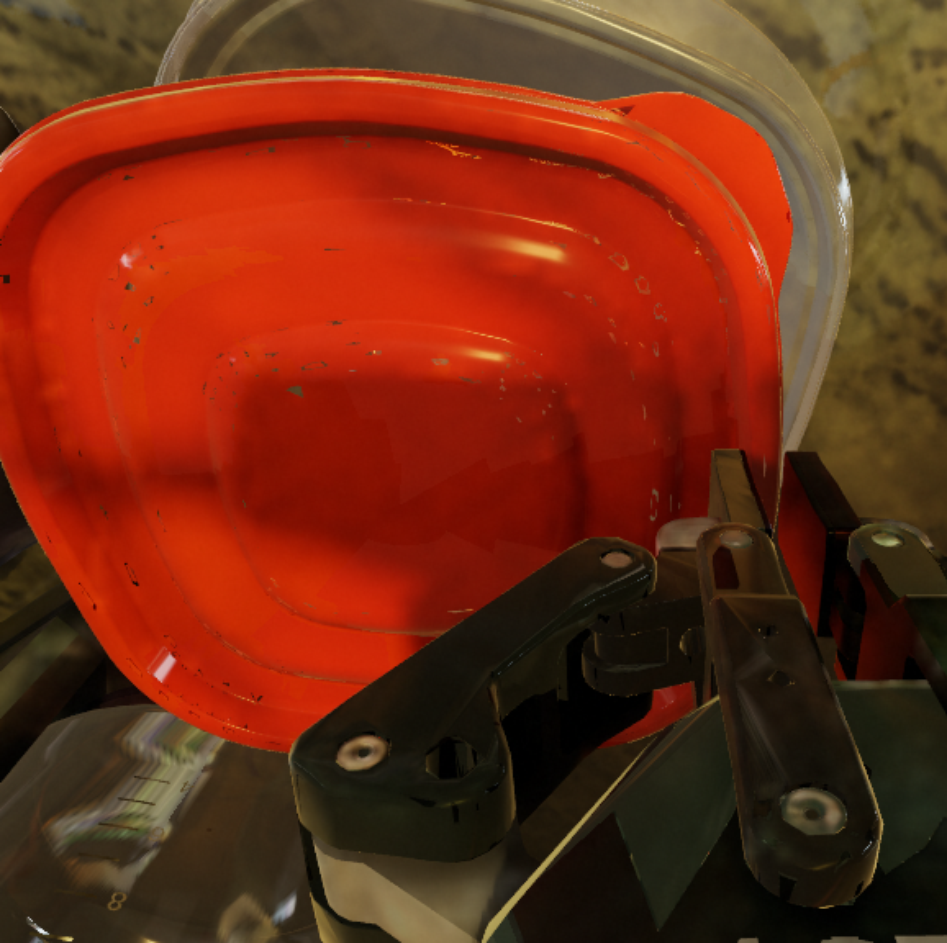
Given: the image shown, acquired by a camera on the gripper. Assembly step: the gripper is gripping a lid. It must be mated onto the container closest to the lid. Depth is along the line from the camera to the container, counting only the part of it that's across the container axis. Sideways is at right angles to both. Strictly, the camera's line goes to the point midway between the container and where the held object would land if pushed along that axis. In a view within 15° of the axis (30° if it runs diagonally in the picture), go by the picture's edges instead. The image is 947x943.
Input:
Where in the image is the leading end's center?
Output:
(423, 471)
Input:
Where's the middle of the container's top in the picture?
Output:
(480, 366)
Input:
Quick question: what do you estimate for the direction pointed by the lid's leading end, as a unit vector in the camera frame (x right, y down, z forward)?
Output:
[-0.02, -0.50, 0.86]
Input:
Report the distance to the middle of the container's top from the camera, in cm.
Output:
18.8 cm
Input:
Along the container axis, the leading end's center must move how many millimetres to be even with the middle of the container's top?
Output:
19 mm
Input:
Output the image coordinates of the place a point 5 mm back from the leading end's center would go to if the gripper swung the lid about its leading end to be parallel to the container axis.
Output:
(418, 481)
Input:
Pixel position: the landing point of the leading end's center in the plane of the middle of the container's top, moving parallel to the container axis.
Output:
(440, 438)
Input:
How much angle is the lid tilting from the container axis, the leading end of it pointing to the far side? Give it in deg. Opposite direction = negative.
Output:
-5
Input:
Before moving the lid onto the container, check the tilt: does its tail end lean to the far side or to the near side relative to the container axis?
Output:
far side
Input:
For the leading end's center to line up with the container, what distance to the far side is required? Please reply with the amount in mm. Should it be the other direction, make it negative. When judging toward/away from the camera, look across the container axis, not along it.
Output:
-21
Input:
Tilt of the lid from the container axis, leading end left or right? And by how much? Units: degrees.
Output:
3° left
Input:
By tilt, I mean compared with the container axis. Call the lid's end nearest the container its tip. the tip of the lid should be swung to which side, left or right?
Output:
right
